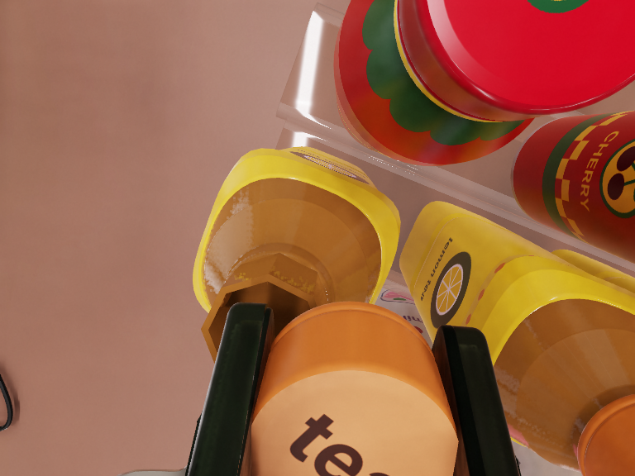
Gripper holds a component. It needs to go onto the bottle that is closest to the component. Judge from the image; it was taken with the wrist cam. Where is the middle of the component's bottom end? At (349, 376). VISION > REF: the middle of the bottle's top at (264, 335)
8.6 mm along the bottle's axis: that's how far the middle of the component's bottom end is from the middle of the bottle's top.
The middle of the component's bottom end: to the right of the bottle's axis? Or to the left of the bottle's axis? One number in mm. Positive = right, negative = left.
17.4
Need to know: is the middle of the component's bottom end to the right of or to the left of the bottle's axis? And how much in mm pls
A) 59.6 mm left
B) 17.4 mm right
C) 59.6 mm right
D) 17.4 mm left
B
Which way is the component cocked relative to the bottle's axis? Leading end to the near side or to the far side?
Near side
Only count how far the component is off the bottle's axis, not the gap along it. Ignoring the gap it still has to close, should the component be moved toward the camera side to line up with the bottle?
Yes
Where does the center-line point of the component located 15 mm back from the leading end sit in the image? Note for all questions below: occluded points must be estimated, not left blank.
(350, 434)
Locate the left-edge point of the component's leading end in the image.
(265, 362)
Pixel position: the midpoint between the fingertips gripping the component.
(351, 353)
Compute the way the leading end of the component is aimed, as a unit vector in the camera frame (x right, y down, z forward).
[0.06, -0.30, 0.95]
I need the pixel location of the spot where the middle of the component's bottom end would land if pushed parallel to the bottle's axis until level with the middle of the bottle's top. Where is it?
(348, 354)
